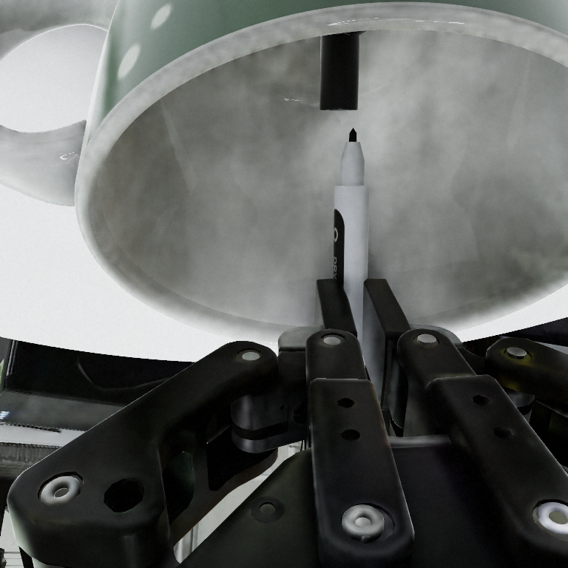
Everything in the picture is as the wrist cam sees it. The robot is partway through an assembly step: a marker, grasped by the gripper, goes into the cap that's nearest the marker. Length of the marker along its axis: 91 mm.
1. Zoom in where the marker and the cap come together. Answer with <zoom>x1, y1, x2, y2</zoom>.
<zoom>270, 50, 430, 210</zoom>
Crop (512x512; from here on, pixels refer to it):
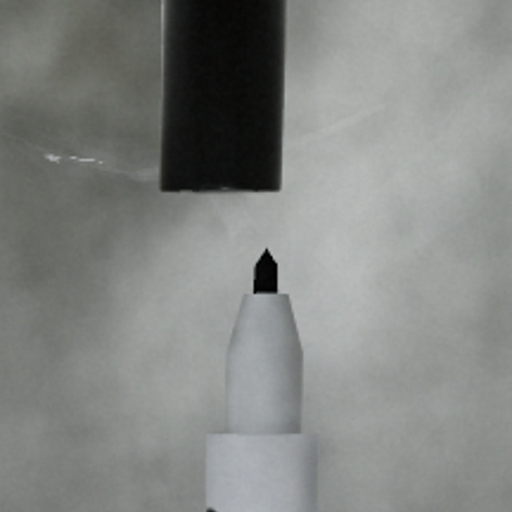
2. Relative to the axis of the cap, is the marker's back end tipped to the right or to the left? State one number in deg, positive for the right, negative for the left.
1
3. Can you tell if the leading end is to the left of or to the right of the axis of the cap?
Right
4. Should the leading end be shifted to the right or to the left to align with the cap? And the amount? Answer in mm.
Left, 4 mm
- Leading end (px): [266, 247]
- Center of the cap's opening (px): [220, 192]
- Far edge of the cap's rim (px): [220, 193]
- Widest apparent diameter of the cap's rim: 89 px
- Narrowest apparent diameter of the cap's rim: 2 px
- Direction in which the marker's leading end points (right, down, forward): [0.00, -0.98, -0.19]
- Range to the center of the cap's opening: 16.3 cm
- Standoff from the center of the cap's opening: 4 mm
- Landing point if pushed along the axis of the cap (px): [268, 193]
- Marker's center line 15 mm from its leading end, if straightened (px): [261, 421]
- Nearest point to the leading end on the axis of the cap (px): [218, 248]
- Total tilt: 5°
